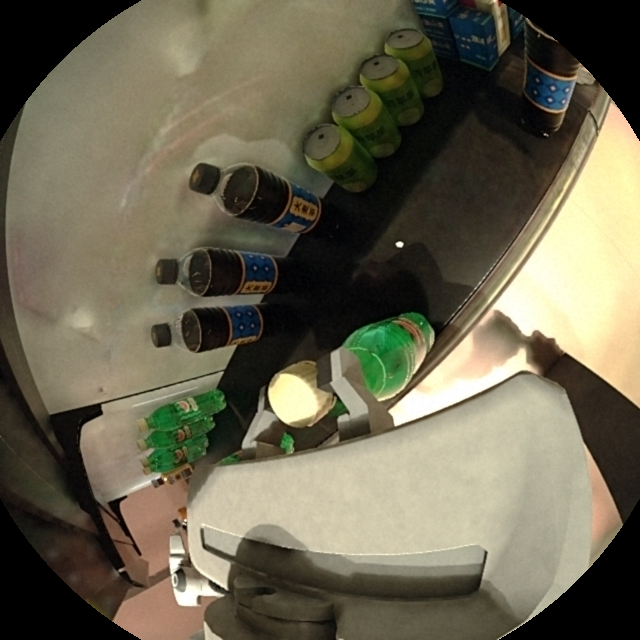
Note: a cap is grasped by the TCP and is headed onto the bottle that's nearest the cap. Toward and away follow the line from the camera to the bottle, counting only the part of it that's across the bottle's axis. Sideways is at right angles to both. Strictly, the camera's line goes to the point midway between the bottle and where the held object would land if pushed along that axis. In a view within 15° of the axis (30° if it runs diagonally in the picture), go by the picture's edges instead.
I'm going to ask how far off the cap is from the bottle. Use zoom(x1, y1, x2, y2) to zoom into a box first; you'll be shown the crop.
zoom(250, 310, 370, 430)
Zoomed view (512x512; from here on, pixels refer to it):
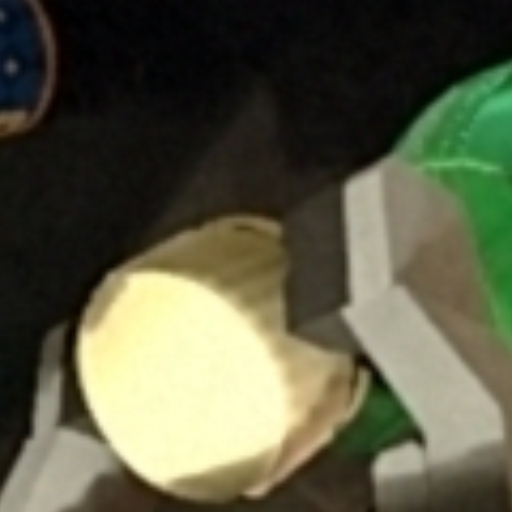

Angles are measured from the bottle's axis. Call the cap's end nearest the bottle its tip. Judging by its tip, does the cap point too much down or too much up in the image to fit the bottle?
up

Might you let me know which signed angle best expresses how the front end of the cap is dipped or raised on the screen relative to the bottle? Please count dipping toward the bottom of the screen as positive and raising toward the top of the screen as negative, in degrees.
-3°

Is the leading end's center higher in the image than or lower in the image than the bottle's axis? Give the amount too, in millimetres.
Higher, 8 mm

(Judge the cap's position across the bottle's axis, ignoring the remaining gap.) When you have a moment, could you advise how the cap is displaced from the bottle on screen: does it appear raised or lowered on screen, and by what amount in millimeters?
Raised, 8 mm
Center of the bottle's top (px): [330, 367]
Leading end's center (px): [260, 333]
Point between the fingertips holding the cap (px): [239, 261]
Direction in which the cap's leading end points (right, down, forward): [0.50, -0.13, 0.86]
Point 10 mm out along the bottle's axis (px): [287, 394]
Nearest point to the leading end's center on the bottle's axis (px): [293, 391]
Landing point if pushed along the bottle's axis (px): [298, 312]
